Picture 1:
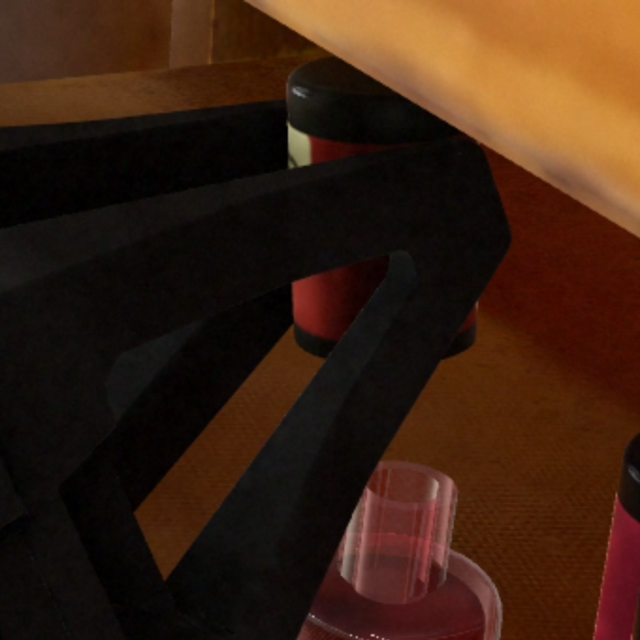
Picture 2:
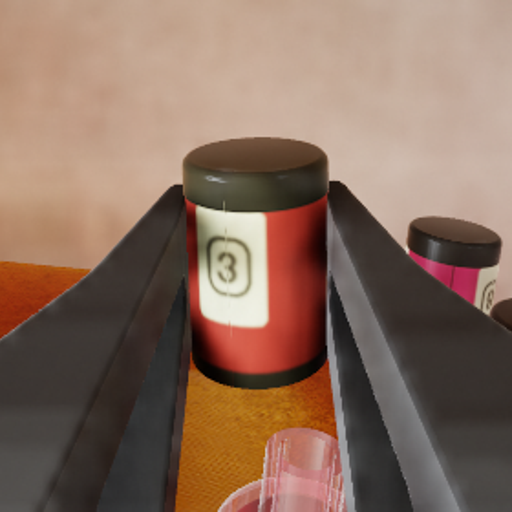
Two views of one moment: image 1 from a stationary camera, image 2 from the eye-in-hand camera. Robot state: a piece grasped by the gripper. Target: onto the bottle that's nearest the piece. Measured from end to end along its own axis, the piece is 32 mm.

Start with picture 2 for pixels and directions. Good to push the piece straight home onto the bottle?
No. Tilt the piece's rear end 7 deg right and 4 deg away from the camera, pivoting on its bottom. Shift the piece 9 mm right and 1 mm toward the camera. Then push it straight on.
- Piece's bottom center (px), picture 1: [385, 335]
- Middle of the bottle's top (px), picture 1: [403, 485]
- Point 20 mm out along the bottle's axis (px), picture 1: [423, 331]
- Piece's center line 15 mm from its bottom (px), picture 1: [384, 213]
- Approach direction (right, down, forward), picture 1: [-0.15, 0.90, 0.42]
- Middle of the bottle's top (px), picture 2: [307, 451]
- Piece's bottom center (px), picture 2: [260, 349]
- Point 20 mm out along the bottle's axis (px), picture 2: [321, 330]
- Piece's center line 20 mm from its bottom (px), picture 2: [257, 228]
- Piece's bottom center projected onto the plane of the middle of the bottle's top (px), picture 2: [250, 440]
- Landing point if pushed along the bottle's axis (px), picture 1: [370, 451]
